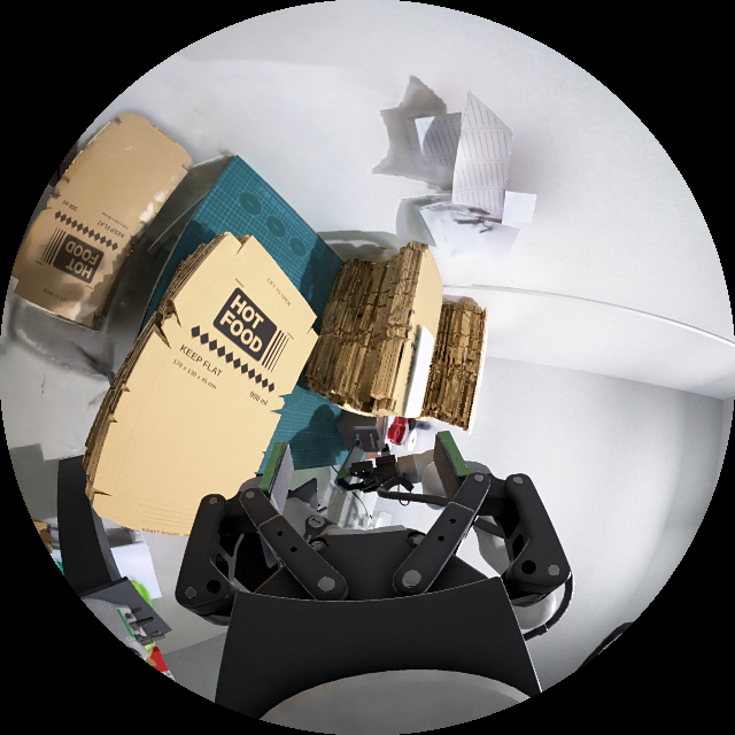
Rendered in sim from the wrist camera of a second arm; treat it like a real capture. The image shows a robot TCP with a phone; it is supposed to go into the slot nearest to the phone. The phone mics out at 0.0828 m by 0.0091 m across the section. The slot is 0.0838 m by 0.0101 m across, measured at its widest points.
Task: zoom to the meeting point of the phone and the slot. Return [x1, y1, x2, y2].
[310, 420, 430, 540]
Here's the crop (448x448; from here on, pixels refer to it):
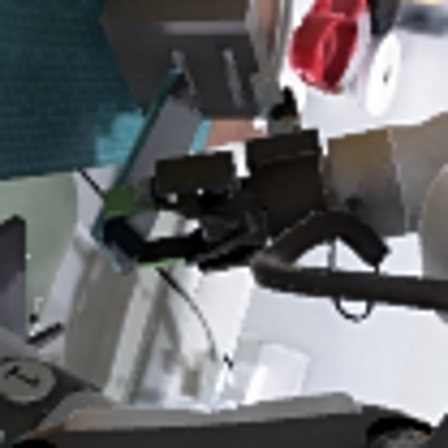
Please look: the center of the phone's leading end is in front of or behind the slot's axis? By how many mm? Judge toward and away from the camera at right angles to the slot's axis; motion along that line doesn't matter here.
Can't tell exactly from this view: somewhere between 9 mm in front and 19 mm behind. A closer look or another angle would help.
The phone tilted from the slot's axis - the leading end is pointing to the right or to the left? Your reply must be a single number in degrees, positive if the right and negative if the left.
13
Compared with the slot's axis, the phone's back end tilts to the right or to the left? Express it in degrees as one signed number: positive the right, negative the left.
-13
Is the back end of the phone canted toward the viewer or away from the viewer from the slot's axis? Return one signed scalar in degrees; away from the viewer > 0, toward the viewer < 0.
5
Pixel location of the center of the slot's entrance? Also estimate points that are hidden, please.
(187, 79)
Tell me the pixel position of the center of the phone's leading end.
(188, 91)
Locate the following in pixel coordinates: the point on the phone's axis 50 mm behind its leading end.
(166, 138)
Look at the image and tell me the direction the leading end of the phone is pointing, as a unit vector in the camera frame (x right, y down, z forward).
[0.36, -0.63, 0.69]
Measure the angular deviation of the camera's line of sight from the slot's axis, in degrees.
56 degrees
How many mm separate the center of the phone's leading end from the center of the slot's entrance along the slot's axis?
Unclear from this far: roughly 0 to 33 mm. A closer look would help.
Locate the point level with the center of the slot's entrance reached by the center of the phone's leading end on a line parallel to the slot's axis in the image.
(190, 81)
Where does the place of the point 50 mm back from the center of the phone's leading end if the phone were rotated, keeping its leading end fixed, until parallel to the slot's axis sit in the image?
(179, 139)
